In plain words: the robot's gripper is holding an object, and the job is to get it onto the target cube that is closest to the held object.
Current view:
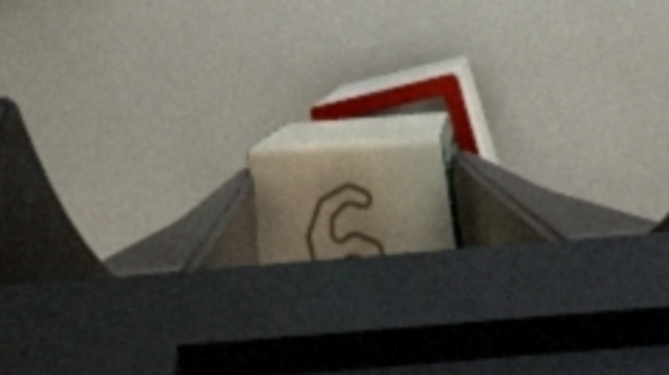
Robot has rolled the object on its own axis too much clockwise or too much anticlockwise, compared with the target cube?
clockwise
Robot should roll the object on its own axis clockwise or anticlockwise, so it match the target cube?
anticlockwise
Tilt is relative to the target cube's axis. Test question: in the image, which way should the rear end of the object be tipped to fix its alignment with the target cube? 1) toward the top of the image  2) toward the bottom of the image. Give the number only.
2
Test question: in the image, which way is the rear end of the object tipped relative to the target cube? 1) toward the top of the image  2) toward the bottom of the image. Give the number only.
1
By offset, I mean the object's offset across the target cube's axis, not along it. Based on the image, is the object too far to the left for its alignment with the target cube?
Yes
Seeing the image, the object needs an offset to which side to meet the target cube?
The right
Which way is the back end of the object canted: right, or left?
It's canted right.
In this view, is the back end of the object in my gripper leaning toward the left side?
No
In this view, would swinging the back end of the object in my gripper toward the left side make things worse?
No
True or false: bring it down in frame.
False
